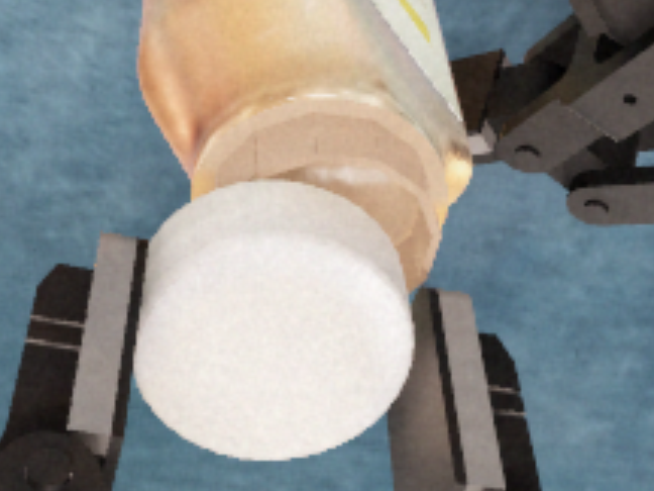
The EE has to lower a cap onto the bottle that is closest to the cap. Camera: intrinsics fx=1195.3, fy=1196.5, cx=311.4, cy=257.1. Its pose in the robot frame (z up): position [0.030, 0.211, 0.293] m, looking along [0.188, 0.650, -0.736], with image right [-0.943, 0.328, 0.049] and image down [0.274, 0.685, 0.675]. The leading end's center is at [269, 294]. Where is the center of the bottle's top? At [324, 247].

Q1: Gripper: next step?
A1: Swing the cap's rear end 8° away from the viewer, pivoting on its leading end. Shift the cap 9 mm to the right and 5 mm toward the viewer. Then push it straight on.

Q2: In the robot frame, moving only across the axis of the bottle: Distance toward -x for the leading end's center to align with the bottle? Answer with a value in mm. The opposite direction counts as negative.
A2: +10

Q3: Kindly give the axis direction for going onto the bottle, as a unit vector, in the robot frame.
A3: [0.00, 0.00, -1.00]

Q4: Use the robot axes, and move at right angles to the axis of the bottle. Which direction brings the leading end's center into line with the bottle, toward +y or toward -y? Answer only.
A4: -y
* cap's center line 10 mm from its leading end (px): [272, 335]
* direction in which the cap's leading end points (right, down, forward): [-0.07, -0.56, 0.82]
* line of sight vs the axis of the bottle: 42°
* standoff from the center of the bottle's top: 5 mm
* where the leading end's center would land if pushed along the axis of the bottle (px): [269, 272]
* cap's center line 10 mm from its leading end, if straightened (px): [271, 342]
